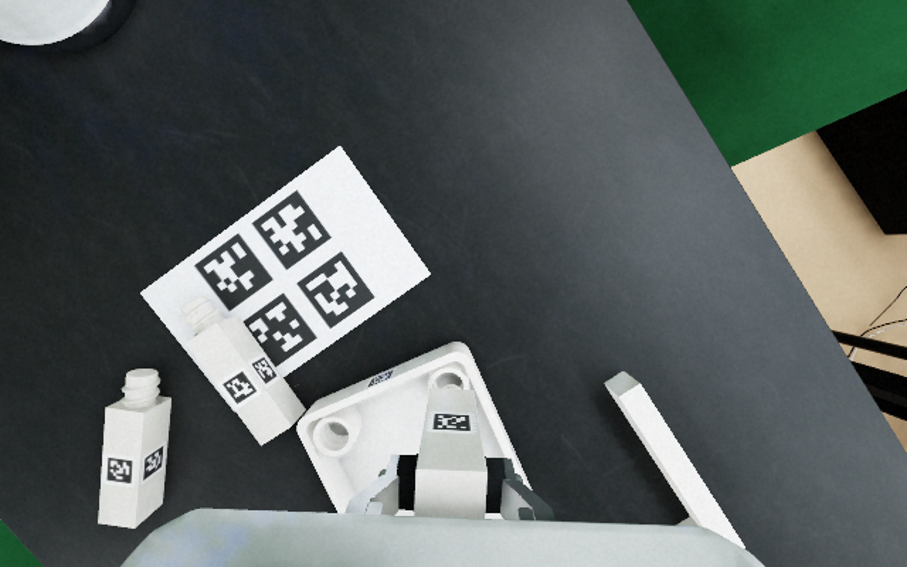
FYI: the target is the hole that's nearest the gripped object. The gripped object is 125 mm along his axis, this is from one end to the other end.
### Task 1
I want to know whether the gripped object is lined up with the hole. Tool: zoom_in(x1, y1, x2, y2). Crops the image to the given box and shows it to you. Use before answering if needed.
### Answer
zoom_in(380, 350, 530, 500)
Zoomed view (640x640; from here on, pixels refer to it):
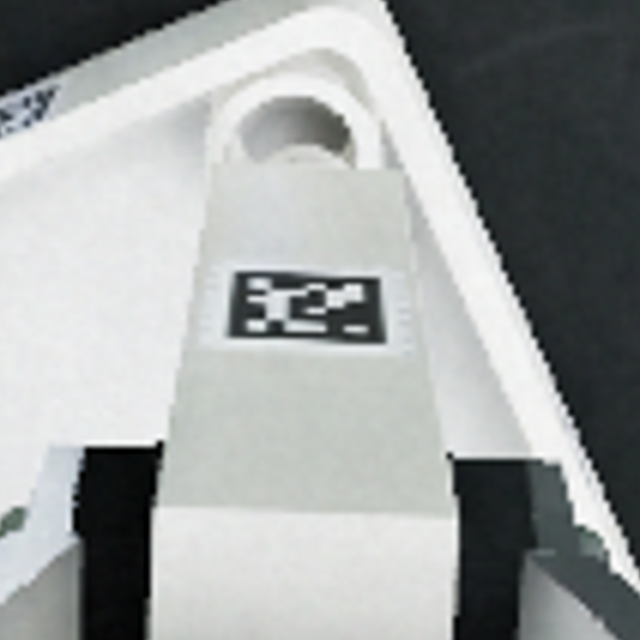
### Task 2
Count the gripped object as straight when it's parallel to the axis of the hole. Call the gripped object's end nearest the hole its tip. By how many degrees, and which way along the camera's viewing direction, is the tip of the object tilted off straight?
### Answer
3° away from the camera
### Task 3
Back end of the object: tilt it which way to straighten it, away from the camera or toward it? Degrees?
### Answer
Away from the camera, 3°
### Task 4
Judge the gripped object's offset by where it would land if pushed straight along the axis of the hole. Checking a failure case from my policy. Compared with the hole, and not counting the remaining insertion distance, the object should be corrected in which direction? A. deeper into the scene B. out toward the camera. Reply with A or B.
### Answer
B
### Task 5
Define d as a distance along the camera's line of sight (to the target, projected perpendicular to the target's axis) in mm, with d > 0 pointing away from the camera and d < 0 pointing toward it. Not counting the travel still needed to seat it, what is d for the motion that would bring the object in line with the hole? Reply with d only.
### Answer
-3
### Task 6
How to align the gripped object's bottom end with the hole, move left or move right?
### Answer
left
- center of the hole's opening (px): [292, 159]
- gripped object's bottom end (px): [303, 198]
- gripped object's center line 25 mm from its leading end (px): [302, 255]
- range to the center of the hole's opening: 30.4 cm
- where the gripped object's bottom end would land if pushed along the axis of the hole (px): [303, 175]
